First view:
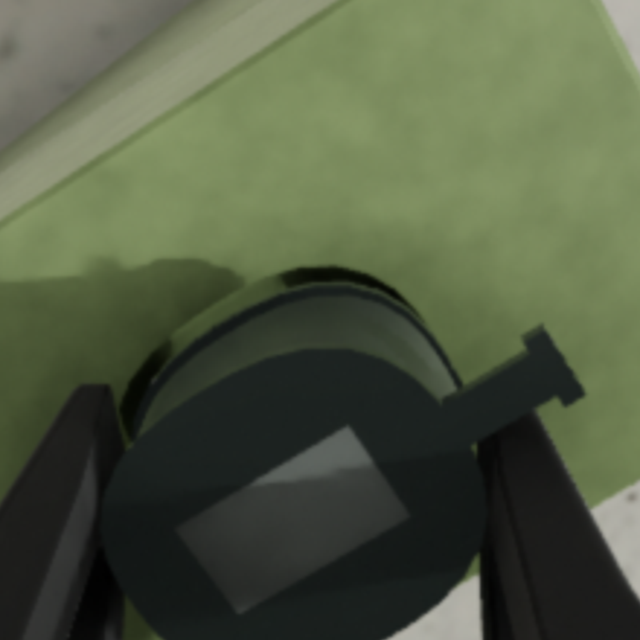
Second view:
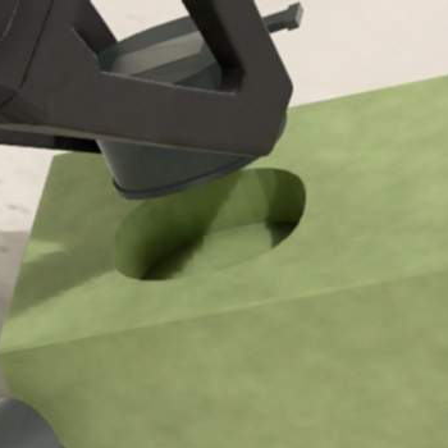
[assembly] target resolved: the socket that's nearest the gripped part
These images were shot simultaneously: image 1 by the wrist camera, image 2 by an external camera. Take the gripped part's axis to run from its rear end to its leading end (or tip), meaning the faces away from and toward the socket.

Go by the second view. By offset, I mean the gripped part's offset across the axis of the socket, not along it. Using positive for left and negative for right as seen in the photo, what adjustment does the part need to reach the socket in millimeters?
+3.5 mm
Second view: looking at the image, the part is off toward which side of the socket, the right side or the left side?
the right side
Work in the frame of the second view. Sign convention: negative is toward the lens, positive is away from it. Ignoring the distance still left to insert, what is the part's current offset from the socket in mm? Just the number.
2.7
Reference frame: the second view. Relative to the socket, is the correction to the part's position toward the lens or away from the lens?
Toward the lens
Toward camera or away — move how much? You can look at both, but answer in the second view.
2.7 mm toward the camera.
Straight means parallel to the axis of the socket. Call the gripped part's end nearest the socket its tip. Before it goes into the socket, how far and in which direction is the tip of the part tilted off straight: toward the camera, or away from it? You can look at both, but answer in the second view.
6.8° toward the camera
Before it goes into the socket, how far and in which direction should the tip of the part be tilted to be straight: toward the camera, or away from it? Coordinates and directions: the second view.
6.8° away from the camera
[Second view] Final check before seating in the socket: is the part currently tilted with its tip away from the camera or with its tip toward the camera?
It is tilted with its tip 6.8° toward the camera.
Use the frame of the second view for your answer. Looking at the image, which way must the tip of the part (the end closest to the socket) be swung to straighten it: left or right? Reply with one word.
left
